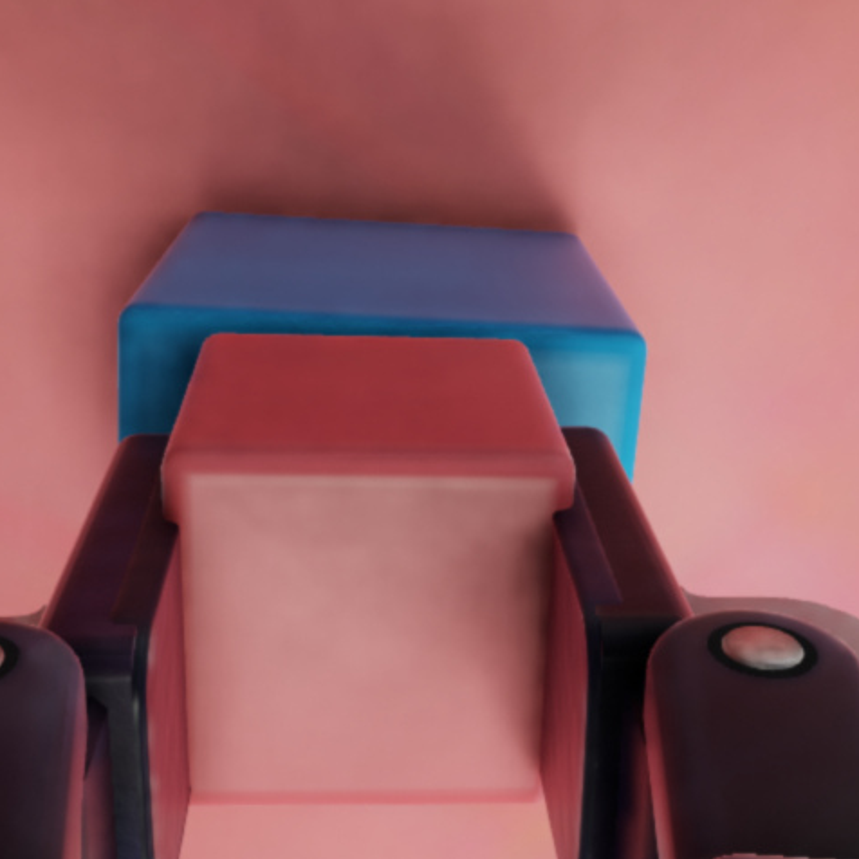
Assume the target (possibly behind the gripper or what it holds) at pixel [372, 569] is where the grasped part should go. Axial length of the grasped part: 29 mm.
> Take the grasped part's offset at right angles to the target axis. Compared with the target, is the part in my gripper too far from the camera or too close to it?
It's too close to the camera.
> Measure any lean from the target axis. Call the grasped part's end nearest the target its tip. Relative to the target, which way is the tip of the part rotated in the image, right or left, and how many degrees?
Left, 2 degrees
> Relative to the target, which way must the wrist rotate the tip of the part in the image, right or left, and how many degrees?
Right, 2 degrees
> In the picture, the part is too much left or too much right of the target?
Too much left
